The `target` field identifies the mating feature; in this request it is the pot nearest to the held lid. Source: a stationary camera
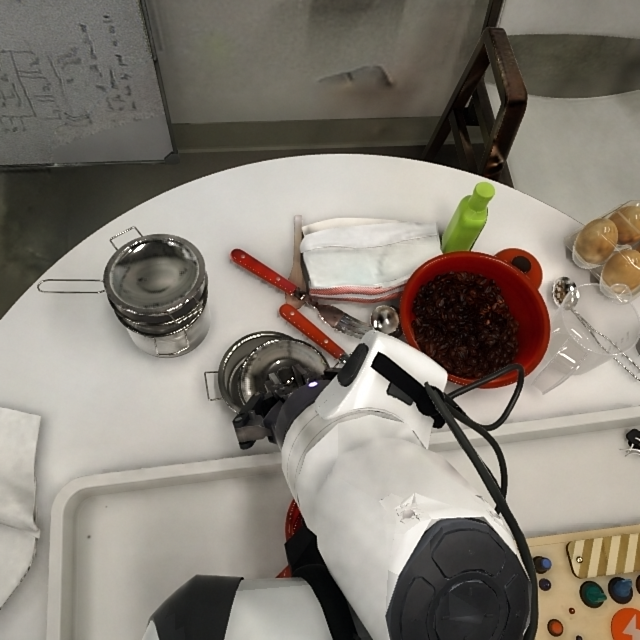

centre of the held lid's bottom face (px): (285, 381)
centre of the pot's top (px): (267, 374)
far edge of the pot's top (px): (267, 330)
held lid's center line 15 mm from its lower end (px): (285, 376)
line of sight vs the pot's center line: 20 deg
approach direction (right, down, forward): [-0.07, 0.43, 0.90]
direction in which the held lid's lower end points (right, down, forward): [-0.05, 0.44, 0.90]

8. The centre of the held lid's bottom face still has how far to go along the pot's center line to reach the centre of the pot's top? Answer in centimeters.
Can't tell exactly from this far: probably 0 to 1.7 cm. A closer look would help.
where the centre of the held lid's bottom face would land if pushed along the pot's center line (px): (285, 384)
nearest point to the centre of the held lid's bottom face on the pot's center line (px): (266, 371)
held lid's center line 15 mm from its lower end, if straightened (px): (285, 376)

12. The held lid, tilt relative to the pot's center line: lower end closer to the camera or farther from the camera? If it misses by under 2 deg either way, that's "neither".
neither

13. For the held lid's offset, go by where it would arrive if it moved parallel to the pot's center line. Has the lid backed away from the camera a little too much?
No

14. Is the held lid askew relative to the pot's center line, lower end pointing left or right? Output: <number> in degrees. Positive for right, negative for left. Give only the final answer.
1

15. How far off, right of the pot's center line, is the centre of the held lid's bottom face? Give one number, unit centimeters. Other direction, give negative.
1.9
